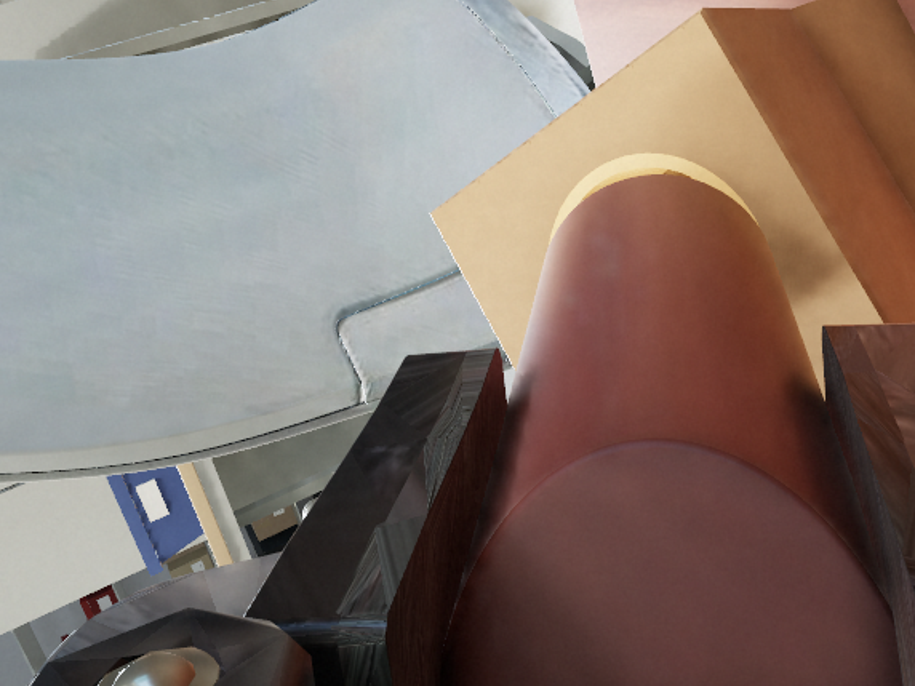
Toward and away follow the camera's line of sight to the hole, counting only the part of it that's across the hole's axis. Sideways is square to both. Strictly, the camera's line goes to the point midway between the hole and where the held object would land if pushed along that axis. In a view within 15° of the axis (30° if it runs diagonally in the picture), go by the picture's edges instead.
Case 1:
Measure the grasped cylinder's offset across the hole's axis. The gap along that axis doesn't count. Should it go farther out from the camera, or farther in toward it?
Farther out from the camera, 7.1 mm.
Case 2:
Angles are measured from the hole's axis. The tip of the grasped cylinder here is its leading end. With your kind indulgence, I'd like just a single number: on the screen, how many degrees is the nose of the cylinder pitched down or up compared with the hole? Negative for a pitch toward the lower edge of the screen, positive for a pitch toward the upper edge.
+18°
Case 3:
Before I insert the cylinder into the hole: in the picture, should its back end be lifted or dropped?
Lifted
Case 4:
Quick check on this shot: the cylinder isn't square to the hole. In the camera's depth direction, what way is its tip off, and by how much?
Away from the camera, 22°
